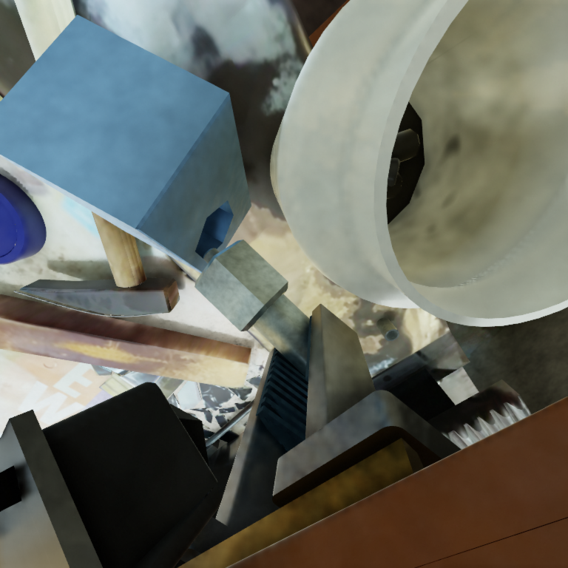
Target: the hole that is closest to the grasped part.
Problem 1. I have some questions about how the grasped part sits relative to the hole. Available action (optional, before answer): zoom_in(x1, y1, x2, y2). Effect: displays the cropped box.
zoom_in(80, 80, 430, 430)
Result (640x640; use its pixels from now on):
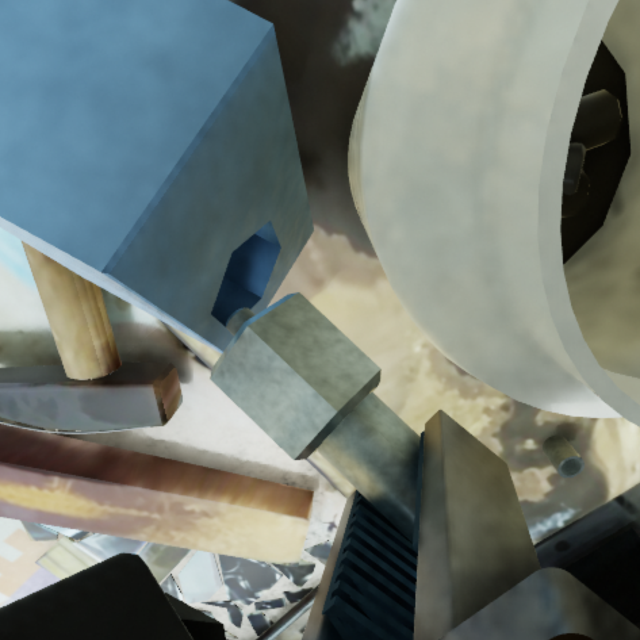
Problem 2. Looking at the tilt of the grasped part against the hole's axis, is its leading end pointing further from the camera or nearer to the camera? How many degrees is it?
1° further
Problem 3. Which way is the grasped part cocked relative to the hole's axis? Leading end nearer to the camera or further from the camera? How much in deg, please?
1° further
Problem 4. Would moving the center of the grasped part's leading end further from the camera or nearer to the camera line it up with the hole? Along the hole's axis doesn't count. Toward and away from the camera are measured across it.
further
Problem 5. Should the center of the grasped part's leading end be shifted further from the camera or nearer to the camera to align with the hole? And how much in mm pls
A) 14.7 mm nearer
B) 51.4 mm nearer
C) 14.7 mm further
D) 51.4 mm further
C
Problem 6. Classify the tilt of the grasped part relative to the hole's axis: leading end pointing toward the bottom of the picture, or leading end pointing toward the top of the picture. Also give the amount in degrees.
15° up
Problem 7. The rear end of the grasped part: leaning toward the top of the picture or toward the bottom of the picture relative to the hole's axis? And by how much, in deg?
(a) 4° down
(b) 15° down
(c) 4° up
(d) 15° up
b
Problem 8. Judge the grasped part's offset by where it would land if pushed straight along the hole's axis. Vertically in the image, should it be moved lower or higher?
Higher
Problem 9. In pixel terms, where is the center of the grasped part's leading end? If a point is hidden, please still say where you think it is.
[235, 316]
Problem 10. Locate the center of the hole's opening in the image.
[249, 278]
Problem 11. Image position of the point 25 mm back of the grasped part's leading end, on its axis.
[303, 381]
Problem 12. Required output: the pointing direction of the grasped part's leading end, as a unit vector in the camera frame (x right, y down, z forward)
[-0.73, -0.68, 0.05]
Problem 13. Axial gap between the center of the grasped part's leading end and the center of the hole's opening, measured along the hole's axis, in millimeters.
7.5 mm
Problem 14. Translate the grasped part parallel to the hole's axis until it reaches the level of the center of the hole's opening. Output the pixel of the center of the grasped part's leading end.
[210, 303]
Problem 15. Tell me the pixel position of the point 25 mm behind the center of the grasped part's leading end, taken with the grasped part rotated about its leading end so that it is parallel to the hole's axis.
[317, 361]
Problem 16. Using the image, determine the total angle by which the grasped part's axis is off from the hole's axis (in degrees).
15
